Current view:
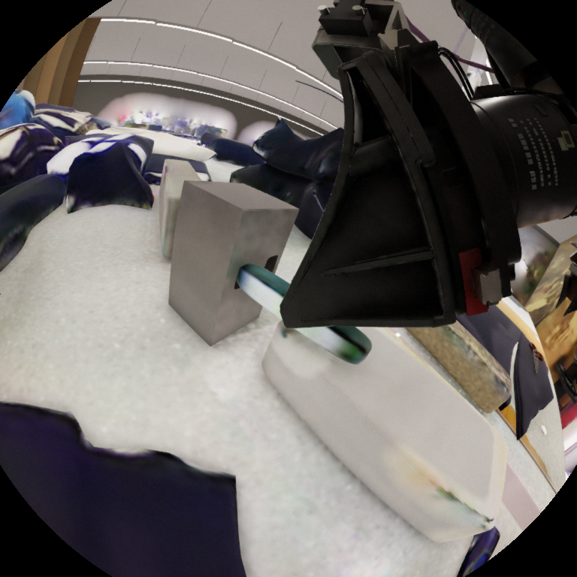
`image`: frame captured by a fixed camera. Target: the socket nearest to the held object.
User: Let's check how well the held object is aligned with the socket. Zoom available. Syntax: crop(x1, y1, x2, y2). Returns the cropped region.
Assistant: crop(200, 220, 300, 320)
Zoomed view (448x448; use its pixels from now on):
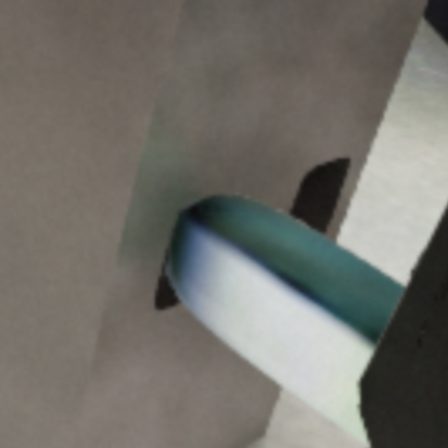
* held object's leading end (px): (185, 229)
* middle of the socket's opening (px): (196, 251)
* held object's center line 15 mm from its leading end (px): (270, 288)
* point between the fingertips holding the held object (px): (384, 352)
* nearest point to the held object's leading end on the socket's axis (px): (202, 256)
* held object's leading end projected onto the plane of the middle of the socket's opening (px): (178, 224)
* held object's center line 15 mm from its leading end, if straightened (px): (268, 288)
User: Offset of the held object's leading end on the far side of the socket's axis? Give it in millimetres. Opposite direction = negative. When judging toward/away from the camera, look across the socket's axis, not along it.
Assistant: -8
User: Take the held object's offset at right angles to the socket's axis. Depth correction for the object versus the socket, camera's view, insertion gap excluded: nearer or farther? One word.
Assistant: farther
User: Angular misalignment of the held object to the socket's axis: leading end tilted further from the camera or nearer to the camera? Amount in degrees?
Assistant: 2° nearer
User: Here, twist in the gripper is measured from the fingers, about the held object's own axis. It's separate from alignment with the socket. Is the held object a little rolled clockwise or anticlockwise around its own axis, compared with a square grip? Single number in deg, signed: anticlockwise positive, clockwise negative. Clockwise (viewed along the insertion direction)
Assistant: 9
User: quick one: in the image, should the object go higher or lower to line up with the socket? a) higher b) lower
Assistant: b
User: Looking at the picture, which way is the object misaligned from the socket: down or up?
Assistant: Up
